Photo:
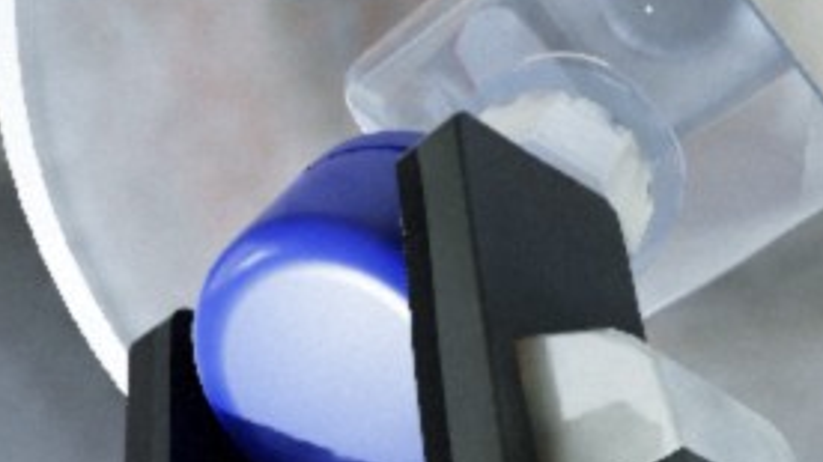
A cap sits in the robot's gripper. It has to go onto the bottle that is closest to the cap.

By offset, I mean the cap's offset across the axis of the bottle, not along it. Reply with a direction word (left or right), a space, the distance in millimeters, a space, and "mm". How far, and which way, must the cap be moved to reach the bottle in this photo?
right 5.5 mm
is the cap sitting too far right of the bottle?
no
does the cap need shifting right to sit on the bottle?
yes
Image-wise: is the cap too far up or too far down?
Too far up
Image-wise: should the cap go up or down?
Down
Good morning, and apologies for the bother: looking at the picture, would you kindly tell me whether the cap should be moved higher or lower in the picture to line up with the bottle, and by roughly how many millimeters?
Lower, by 3.7 mm
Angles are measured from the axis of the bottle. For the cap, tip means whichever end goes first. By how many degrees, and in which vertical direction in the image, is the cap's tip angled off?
7° up
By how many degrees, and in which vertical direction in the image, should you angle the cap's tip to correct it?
7° down
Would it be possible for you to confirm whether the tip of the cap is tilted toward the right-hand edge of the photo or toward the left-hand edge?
It is tilted toward the right-hand edge.
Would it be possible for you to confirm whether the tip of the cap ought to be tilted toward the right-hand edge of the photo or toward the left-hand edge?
It ought to be tilted toward the left-hand edge.
